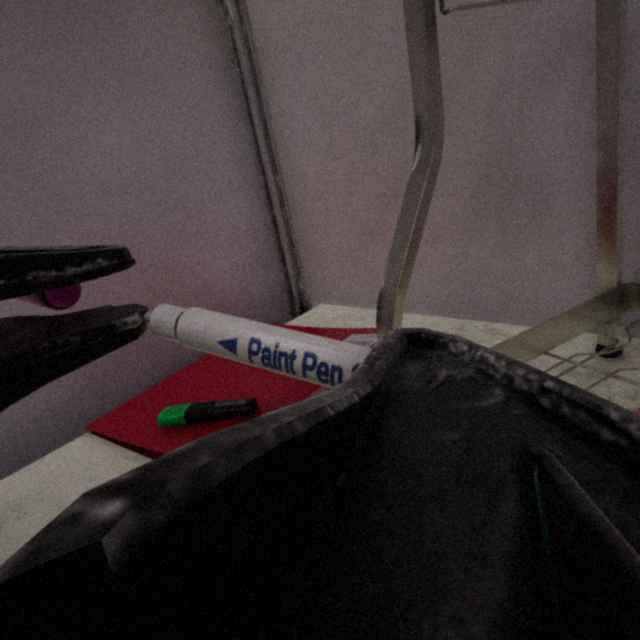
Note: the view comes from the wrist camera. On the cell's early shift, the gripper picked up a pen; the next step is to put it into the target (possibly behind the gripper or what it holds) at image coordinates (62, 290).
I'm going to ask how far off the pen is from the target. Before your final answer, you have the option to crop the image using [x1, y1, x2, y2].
[0, 210, 240, 450]
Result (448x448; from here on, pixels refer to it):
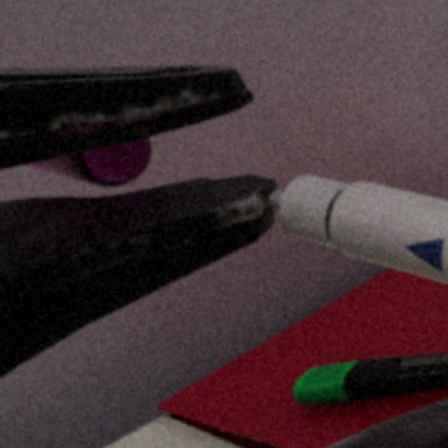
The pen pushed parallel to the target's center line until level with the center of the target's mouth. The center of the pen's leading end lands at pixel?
(165, 174)
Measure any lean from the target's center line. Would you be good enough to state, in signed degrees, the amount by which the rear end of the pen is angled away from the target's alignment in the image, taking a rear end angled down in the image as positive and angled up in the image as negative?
+2°
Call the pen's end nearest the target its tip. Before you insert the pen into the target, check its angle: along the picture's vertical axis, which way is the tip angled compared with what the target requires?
Up
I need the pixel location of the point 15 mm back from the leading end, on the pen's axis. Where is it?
(360, 220)
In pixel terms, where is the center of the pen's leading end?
(271, 197)
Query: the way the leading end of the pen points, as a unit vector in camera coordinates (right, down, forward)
[-0.88, -0.19, 0.44]
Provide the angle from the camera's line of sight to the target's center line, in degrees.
22°
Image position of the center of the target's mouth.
(115, 150)
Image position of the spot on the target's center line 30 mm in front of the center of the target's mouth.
(220, 170)
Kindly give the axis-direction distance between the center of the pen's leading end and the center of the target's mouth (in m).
0.030 m
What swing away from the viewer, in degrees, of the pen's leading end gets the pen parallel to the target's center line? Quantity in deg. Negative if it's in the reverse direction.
13
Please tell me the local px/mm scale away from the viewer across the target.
7.4
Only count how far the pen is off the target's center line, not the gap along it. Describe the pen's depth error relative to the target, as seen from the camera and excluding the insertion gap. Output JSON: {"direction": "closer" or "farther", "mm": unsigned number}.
{"direction": "farther", "mm": 8}
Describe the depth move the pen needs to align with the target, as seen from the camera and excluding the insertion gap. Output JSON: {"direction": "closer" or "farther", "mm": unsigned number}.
{"direction": "closer", "mm": 8}
